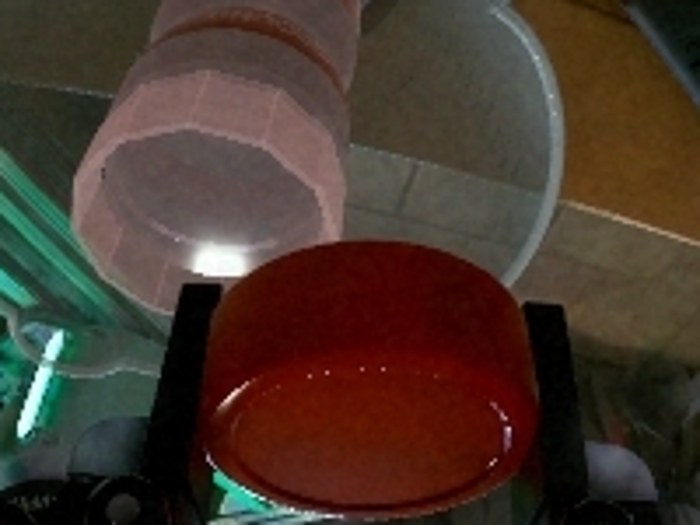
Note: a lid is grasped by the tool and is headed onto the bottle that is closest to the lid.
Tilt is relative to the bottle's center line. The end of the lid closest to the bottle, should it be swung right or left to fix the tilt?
It should be swung right.

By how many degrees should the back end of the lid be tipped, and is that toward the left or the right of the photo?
2°, toward the left.

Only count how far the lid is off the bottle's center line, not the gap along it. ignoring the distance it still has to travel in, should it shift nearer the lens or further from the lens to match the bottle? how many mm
nearer the lens, 8 mm

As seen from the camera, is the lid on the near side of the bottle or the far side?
far

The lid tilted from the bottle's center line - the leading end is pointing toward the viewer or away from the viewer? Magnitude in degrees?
away, 1°
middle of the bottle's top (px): [200, 236]
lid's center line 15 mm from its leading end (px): [367, 427]
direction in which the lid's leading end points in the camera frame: [-0.03, -0.80, 0.61]
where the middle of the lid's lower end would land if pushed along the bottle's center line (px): [369, 291]
